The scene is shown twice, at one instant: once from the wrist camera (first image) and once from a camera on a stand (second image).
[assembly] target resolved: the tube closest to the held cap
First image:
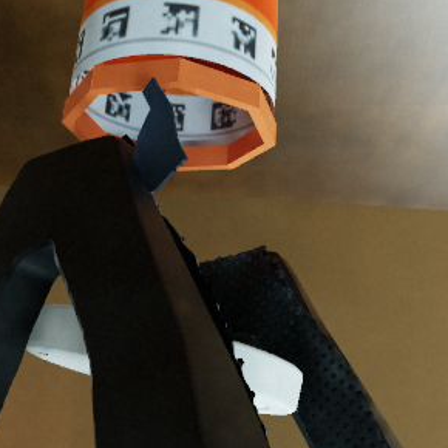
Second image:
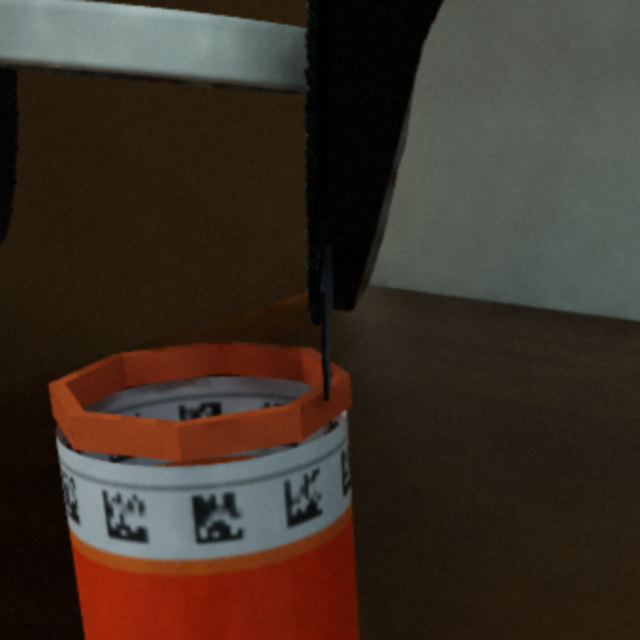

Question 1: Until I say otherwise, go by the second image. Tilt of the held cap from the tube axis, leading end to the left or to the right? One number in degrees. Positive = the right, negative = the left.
-7
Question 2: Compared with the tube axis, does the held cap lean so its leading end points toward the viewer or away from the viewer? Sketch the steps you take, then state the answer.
If it were straight, the held cap would be seen about 86° from end-on
It's seen about 91° from end-on
Its back end leans 91 - 86 = 5° away from the viewer, so its leading end points toward the viewer
Answer: Toward
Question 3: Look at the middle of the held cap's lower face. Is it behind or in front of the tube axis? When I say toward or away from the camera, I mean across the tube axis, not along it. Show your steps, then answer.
The second image: leading end at (150, 79), tube at (200, 379)
The first image: leading end at (166, 344), tube at (169, 132)
Let g be the gap along the axis, d the offset away from the second image's camera, and s the offset to the right in the second image
s ≈ -1.8 mm
In the second image it looks 26.6 mm out along the axis: 0.96 g + 0.28 d = 26.6
In the first image it looks 2.2 mm across the axis (right is positive): -0.6 d - 0.8 s = 2.2
Solving: g = 28.1 mm, d = -1.3 mm
Answer: In front
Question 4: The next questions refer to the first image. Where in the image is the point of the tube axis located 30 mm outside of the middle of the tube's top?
(147, 359)
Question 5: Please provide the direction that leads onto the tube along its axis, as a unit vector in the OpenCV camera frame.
[0.08, -0.97, 0.24]
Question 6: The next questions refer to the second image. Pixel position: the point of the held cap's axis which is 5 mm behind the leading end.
(151, 19)
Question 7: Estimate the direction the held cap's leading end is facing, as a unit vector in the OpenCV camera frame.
[-0.09, 0.96, 0.25]
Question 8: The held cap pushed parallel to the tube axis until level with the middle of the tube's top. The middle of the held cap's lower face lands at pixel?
(181, 384)
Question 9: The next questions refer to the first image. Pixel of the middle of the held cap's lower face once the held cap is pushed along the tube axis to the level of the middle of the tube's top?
(185, 134)
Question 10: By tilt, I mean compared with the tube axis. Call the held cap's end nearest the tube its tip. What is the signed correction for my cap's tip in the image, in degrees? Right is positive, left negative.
-9°
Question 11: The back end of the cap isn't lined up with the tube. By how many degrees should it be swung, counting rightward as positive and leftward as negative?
+9°
